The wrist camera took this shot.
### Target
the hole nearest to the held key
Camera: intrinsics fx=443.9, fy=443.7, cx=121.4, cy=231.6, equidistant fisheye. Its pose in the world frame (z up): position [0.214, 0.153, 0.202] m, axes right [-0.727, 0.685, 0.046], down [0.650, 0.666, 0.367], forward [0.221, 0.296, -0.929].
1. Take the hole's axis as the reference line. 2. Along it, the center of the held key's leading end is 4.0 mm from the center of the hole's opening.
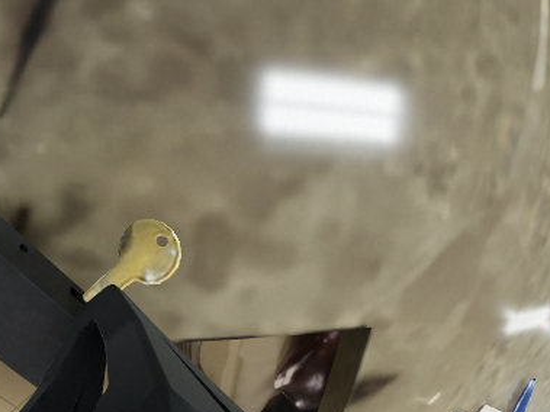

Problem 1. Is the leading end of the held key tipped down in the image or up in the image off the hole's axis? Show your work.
Leading end at (88, 304)
30 mm back along its center line: (160, 241)
If it were straight, that would be at (162, 253)
The difference has a component of 10.8 px up in the image
At about 3.54 px/mm, that's 10.8 / 3.54 = 3.1 mm
Its tail end leans asin(3.1 / 30) = 6° that way, so its leading end points down in the image
Final answer: down
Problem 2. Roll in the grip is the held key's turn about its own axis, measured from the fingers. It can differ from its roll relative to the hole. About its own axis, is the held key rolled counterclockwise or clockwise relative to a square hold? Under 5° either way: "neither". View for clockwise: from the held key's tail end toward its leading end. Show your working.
Across its leading end, its midline runs from (81, 296) to (96, 312)
Square in the fingers, that would run from (80, 298) to (96, 309)
So it's rolled about 26° clockwise
Final answer: clockwise
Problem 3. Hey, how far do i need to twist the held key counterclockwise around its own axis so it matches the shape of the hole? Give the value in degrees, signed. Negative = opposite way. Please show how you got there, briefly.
Across its leading end, its midline runs from (81, 296) to (96, 312)
Matched to the hole, that would run from (80, 297) to (96, 310)
So it's rolled about 19° clockwise
Final answer: +19
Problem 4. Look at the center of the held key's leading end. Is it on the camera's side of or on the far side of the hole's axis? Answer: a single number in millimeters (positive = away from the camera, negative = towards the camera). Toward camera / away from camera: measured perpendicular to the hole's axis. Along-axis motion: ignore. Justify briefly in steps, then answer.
Leading end at (88, 304), hole at (87, 303)
Gap along the axis ≈ 4.0 mm
Pushed straight in, it lands at (80, 310)
Its miss has a component of 9.3 px towards the camera
Scale that way ≈ 1.8 px/mm
Offset = 9.3 / 1.8 = 5.2 mm
Final answer: -5.2
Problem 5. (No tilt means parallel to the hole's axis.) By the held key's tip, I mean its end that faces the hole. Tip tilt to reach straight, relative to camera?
9° away from the camera.
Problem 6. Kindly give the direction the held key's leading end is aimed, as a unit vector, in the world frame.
[1.00, 0.03, -0.04]
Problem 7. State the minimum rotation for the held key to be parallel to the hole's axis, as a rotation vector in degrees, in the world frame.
[0, 11, -1]
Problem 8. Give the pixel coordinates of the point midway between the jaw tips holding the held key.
(100, 298)
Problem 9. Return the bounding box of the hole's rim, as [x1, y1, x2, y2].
[68, 286, 104, 321]
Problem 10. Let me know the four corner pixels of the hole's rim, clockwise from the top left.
(71, 286), (104, 314), (102, 321), (68, 292)
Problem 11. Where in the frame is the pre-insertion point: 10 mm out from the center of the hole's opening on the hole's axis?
(108, 288)
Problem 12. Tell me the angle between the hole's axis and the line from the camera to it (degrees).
55°
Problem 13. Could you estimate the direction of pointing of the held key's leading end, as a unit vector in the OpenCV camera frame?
[-0.71, 0.65, 0.27]
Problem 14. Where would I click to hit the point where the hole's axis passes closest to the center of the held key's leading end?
(95, 297)
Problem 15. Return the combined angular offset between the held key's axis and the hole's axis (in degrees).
11°
